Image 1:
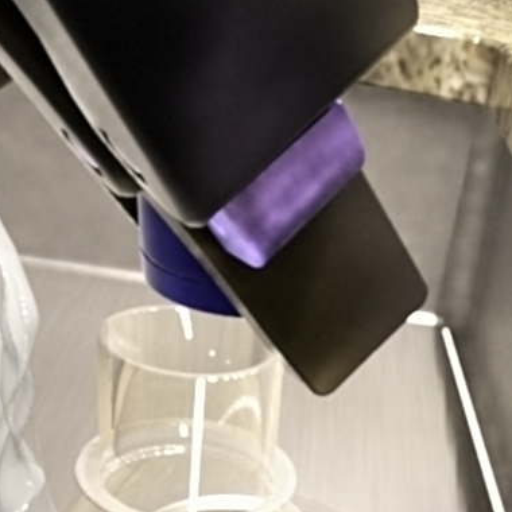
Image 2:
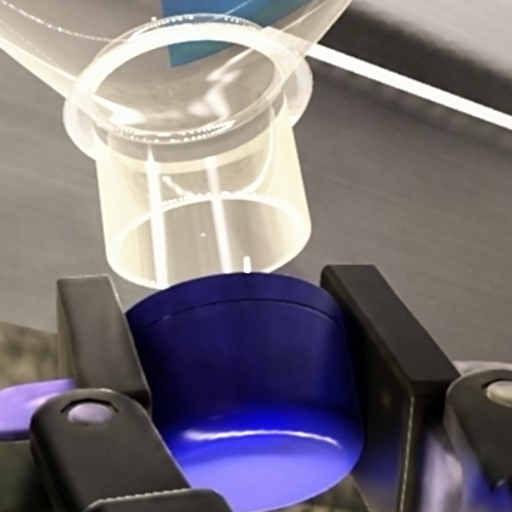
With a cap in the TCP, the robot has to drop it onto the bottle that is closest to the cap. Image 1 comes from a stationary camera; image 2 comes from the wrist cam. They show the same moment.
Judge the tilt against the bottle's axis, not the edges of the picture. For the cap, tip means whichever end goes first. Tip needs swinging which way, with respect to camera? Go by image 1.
Toward the camera.
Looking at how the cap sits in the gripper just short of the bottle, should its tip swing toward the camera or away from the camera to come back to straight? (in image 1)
Its tip should swing 3° toward the camera.
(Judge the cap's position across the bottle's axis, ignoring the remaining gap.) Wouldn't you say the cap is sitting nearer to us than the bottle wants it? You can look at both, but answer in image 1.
No
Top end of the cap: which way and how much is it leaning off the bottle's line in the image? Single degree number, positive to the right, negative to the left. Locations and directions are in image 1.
-5°
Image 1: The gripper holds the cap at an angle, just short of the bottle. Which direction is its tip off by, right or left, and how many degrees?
Right, 5 degrees
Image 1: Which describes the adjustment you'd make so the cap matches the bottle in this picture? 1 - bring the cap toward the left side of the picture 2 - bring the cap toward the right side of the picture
1
